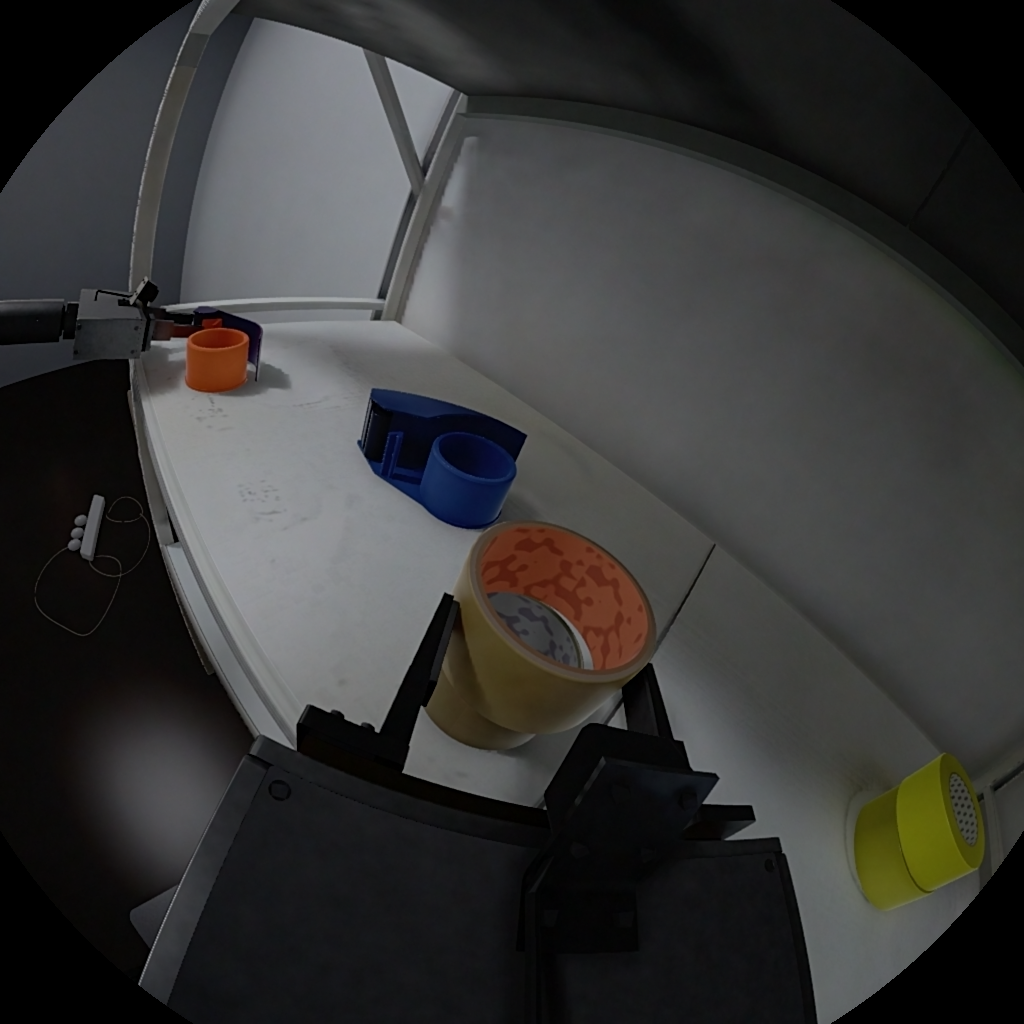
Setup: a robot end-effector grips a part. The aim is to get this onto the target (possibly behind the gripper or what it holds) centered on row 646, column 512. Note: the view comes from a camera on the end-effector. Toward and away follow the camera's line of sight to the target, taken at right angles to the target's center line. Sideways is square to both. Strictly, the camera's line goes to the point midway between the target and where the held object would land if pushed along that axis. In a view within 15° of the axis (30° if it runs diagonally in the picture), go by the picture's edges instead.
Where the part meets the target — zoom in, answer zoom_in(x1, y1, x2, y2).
zoom_in(340, 500, 660, 820)
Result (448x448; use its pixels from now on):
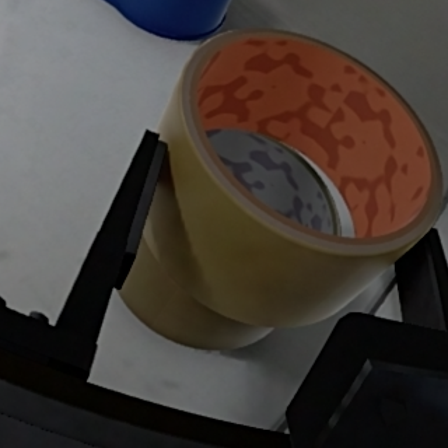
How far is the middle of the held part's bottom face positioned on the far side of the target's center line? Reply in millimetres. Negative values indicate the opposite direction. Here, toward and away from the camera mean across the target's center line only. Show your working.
Leading end at (258, 212), target at (241, 204)
Gap along the axis ≈ 14.5 mm
Pushed straight on, it lands at (243, 233)
Its miss has a component of 22.8 px closer to the camera
Scale that way ≈ 2.11 px/mm
Offset = 22.8 / 2.11 = 10.8 mm
Answer: -10.8
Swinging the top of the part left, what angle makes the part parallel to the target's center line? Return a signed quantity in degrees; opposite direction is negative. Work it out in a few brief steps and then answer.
Leading end at (258, 212)
30 mm back along its center line: (296, 160)
If it were straight, that would be at (295, 162)
The difference has a component of 0.3 px right
At about 3.23 px/mm, that's 0.3 / 3.23 = 0.1 mm
Its top leans asin(0.1 / 30) = 0° that way
Answer: 0
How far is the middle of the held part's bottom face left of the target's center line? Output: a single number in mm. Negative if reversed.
-6.6
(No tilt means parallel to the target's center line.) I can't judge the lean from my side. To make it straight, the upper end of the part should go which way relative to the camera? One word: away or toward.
toward
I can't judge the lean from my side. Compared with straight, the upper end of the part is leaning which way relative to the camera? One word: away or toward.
away
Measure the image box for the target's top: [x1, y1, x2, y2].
[130, 118, 343, 308]
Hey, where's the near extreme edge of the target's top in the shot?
(182, 283)
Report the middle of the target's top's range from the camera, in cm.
22.1 cm
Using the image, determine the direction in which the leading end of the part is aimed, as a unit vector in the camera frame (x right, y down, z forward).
[-0.37, 0.75, 0.54]
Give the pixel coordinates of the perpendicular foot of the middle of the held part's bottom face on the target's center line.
(256, 183)
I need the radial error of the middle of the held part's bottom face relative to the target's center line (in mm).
12.6
